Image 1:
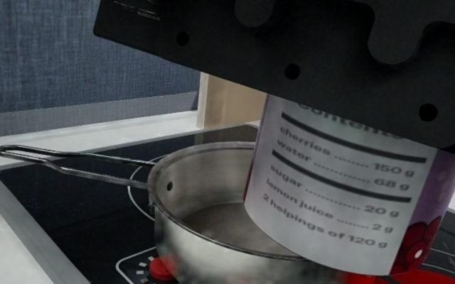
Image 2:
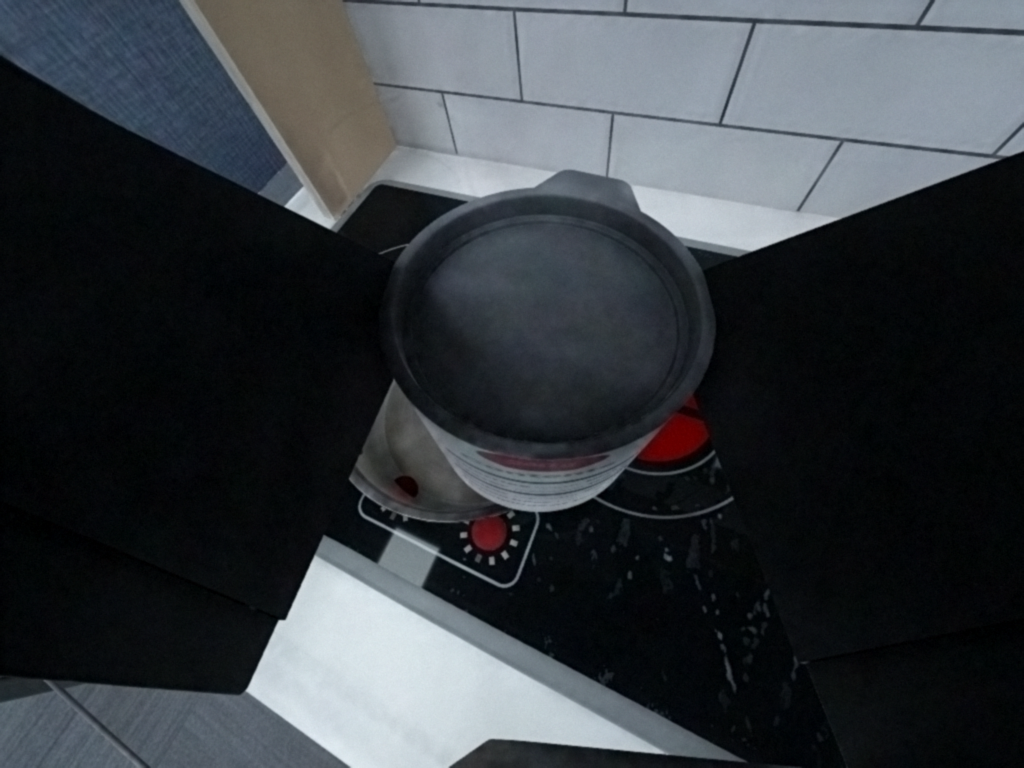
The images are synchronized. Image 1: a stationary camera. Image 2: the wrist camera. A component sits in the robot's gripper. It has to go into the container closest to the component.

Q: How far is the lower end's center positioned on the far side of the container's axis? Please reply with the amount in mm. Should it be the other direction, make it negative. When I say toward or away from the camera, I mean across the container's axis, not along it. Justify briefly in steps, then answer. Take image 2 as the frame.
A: Image 2: lower end at (536, 408), container at (459, 374)
Image 1: lower end at (333, 215), container at (273, 186)
Let g be the gap along the axis, d the offset away from image 2's camera, and s the offset to the right in image 2
s ≈ 20.5 mm
In image 2 it looks -20.5 mm out along the axis: 0.52 g + 0.84 d - 0.12 s = -20.5
In image 1 it looks -6.6 mm out along the axis: 0.91 g + 0.42 d + 0.03 s = -6.6
Solving: g = 2.8 mm, d = -23.2 mm
So: -23.2

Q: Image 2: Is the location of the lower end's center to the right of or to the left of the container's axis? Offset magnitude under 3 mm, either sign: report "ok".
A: right

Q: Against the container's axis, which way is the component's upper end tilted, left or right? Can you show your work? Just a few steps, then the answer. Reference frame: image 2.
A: Lower end at (536, 408)
50 mm back along its center line: (542, 311)
If it were straight, that would be at (521, 312)
The difference has a component of 19.8 px right
At about 4.89 px/mm, that's 19.8 / 4.89 = 4.0 mm
Its upper end leans asin(4.0 / 50) = 5° that way, so its lower end points left
So: right
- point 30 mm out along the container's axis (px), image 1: (285, 114)
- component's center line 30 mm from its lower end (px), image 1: (358, 136)
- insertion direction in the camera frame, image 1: [-0.11, 0.93, 0.34]
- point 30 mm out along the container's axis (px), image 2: (434, 324)
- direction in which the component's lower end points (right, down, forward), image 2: [0.03, 0.45, 0.89]
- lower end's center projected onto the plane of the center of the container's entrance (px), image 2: (537, 411)
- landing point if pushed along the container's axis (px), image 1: (331, 222)

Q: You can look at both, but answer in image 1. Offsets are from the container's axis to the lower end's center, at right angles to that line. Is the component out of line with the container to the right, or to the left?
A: right

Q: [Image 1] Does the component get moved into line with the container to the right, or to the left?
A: left
